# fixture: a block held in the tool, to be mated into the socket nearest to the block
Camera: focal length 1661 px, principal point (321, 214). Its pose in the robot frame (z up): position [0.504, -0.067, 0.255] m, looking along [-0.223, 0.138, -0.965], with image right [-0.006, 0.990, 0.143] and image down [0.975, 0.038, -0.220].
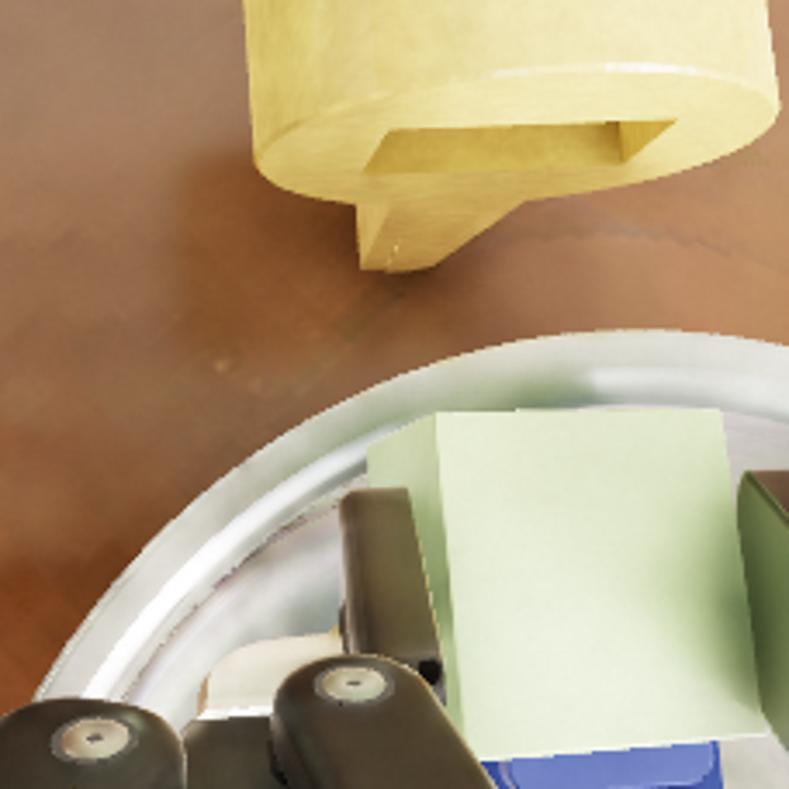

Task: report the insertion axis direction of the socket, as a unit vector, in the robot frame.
[-1.00, -0.08, 0.00]
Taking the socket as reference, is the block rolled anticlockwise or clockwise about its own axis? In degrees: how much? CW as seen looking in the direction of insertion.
clockwise, 11°
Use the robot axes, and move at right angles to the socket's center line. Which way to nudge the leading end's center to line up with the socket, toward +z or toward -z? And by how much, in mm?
-z, 12.1 mm
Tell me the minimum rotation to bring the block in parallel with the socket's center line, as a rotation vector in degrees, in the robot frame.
[0, 4, 1]
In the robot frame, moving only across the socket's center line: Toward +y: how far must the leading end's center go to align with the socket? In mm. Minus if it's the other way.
+3.7
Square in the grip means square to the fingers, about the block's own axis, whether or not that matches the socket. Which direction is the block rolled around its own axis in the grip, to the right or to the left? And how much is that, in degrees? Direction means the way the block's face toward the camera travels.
right, 16°
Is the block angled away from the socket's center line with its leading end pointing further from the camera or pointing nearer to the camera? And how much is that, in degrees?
further, 4°
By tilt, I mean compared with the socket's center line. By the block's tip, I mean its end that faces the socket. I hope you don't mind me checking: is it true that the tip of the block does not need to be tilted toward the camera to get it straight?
No
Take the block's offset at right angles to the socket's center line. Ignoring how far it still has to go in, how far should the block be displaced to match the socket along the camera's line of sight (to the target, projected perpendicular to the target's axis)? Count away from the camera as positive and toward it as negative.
+12.7 mm
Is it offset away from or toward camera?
Toward
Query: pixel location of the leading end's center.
(539, 426)
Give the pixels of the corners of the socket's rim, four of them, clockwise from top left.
(388, 129), (680, 118), (623, 164), (359, 175)
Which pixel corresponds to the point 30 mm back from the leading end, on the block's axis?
(573, 731)
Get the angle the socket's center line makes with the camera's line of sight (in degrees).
76°
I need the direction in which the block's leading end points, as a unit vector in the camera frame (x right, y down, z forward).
[-0.07, -0.96, 0.29]
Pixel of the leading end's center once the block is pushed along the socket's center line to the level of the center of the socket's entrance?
(508, 120)
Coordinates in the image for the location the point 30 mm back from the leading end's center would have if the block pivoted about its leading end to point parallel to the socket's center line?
(570, 730)
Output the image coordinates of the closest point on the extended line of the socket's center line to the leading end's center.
(542, 435)
